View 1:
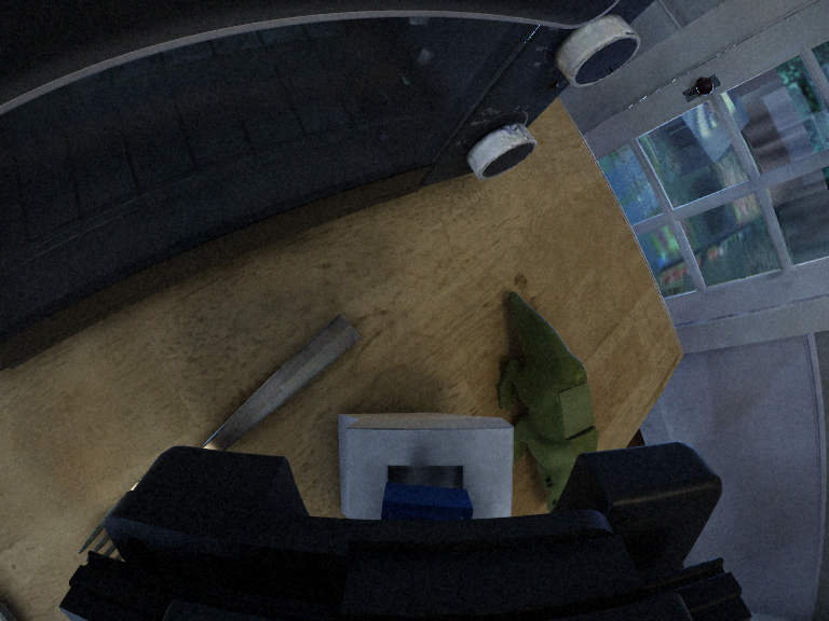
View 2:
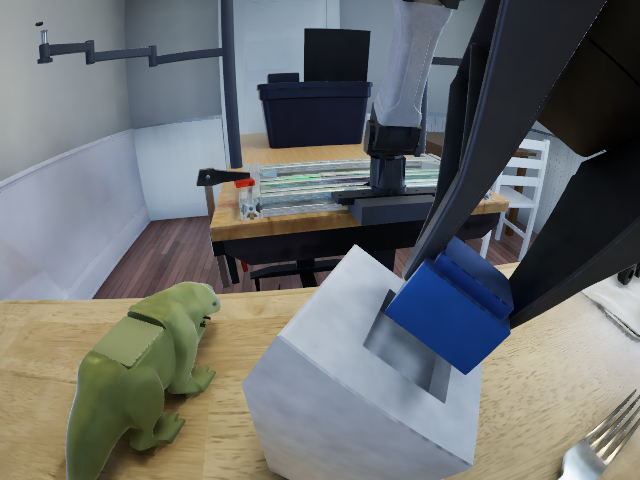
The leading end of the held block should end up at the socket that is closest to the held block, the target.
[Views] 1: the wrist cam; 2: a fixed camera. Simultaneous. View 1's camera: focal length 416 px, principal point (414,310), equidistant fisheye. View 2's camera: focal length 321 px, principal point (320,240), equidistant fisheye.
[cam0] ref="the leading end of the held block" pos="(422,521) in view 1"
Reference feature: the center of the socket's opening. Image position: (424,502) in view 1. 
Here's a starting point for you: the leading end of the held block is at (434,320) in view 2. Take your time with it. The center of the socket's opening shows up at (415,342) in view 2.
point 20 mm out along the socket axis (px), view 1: (422,519)
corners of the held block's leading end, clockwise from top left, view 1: (386,481), (467,488), (456,556), (379,549)
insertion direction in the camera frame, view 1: [0.05, 0.14, 0.99]
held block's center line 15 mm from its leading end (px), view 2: (463,288)
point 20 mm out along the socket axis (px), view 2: (457,305)
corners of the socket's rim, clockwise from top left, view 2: (389,288), (455,338), (445,404), (362,345)
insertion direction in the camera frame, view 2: [-0.46, 0.71, 0.54]
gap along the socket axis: 0.75 cm
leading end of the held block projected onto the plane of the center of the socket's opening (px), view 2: (420,333)
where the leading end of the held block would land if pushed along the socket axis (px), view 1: (422,514)
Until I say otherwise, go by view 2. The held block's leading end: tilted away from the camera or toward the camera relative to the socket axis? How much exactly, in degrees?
4 degrees toward
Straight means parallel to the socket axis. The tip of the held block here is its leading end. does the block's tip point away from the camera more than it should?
no
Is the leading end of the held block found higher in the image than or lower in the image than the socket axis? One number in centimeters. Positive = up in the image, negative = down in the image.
0.14
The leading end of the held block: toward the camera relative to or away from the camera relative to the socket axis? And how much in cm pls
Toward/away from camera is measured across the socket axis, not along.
0.54 cm away
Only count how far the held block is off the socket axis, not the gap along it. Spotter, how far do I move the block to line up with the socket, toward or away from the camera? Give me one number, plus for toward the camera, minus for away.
+5.4 mm
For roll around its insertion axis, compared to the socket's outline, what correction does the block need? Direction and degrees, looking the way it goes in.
Counterclockwise 7°
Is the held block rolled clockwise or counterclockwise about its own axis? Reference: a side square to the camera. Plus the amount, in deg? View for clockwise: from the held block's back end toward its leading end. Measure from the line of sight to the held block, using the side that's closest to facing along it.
12 degrees counterclockwise
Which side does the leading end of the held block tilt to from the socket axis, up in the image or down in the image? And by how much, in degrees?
5 degrees down
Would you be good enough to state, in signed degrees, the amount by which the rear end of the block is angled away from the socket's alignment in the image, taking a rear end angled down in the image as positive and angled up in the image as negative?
-5°
